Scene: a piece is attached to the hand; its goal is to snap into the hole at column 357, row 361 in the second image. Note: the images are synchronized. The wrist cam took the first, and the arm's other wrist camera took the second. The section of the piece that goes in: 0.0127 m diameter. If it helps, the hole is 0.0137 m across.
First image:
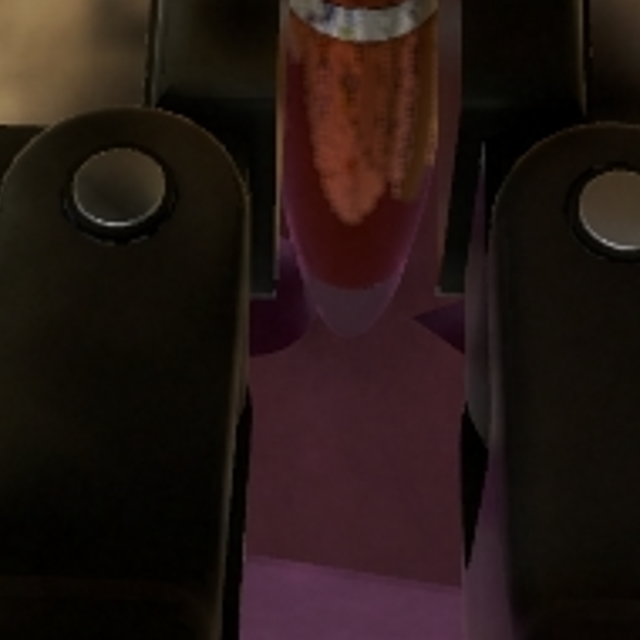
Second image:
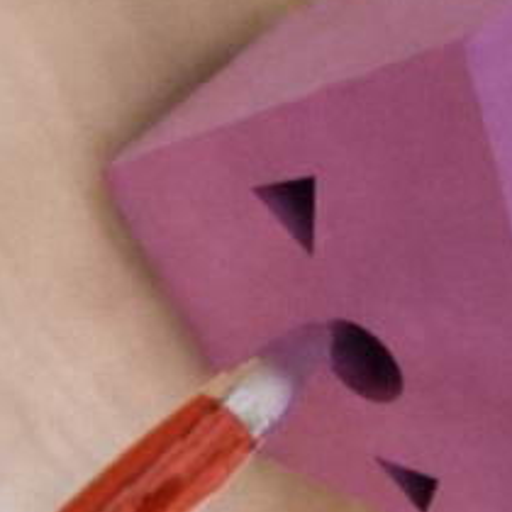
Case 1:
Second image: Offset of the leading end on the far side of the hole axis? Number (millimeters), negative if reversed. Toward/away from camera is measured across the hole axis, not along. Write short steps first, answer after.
The second image: leading end at [321, 331], hole at [357, 361]
The first image: leading end at [348, 320], hole at [248, 290]
Let g be the gap along the axis, d the offset away from the second image's camera, and s the offset downward in the second image
s ≈ -5.7 mm
In the second image it looks 0.6 mm out along the axis: 0.89 g + 0.45 d + 0.01 s = 0.6
In the first image it looks 9.5 mm across the axis (right is positive): -0.57 d - 0.82 s = 9.5
Solving: g = 5.0 mm, d = -8.5 mm
Final answer: -8.5
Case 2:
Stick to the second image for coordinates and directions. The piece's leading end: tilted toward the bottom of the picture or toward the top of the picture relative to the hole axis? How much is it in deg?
up, 6 degrees
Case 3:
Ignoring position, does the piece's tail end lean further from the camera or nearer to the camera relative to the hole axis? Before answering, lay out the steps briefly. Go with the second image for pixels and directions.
If it were straight, the piece would be seen about 63° from end-on
It's seen about 66° from end-on
Its tail end leans 66 - 63 = 3° further from the camera, so its leading end points nearer to the camera
Final answer: further
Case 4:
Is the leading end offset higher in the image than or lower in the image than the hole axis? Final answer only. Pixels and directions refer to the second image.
higher
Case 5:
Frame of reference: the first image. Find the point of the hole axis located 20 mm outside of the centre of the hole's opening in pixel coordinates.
[270, 181]
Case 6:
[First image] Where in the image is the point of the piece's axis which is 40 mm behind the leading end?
[360, 77]
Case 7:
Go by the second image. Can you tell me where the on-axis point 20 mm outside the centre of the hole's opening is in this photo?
[232, 456]
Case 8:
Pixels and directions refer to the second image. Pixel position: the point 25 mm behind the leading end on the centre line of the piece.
[165, 477]
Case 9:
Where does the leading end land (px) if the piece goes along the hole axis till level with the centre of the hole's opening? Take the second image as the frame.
[356, 304]
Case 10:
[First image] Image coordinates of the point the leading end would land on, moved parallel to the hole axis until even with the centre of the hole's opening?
[341, 345]
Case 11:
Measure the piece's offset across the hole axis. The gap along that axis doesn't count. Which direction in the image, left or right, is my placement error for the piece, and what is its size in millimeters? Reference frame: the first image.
Right, 9.7 mm
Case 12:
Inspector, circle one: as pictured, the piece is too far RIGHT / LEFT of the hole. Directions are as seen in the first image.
Right
